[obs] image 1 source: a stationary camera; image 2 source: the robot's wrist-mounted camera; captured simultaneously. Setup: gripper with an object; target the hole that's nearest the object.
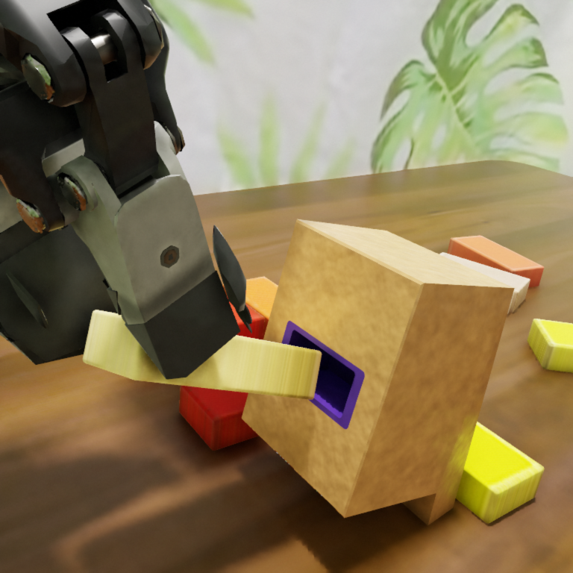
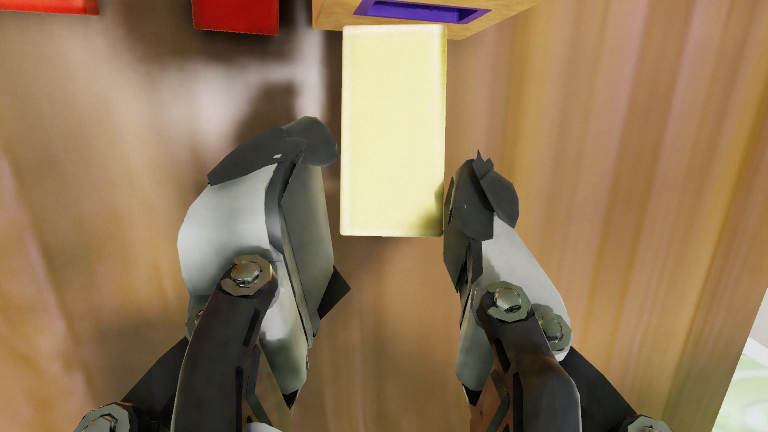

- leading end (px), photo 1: (286, 368)
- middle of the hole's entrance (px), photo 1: (315, 372)
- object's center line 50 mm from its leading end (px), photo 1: (144, 347)
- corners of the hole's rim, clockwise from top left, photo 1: (293, 328), (355, 372), (340, 419), (280, 371)
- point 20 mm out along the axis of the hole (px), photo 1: (264, 375)
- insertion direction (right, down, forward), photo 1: [0.77, 0.03, 0.64]
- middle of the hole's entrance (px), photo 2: (420, 12)
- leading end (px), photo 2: (395, 33)
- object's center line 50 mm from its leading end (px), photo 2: (392, 202)
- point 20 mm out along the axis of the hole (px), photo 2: (417, 83)
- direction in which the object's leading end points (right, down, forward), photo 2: [0.02, -1.00, -0.03]
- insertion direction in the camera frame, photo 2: [0.02, -0.98, -0.19]
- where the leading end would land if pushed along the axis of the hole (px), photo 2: (396, 12)
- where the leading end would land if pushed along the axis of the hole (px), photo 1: (301, 367)

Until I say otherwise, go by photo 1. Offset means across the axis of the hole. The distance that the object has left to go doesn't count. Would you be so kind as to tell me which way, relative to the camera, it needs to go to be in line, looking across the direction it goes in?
Toward the camera

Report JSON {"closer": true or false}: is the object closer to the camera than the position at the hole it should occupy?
{"closer": false}

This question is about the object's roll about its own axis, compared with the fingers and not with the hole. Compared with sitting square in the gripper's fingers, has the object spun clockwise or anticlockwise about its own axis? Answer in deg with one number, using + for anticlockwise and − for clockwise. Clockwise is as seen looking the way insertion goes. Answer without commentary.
3

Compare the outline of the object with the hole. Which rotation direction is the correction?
Clockwise

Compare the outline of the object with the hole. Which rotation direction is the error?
Counterclockwise

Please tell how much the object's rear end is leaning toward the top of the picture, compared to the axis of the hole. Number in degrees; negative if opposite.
9

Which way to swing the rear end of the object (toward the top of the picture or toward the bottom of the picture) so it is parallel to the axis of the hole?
down

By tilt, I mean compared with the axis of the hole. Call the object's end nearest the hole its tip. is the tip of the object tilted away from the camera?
yes

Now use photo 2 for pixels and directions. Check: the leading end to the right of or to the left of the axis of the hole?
left

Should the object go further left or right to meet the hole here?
right
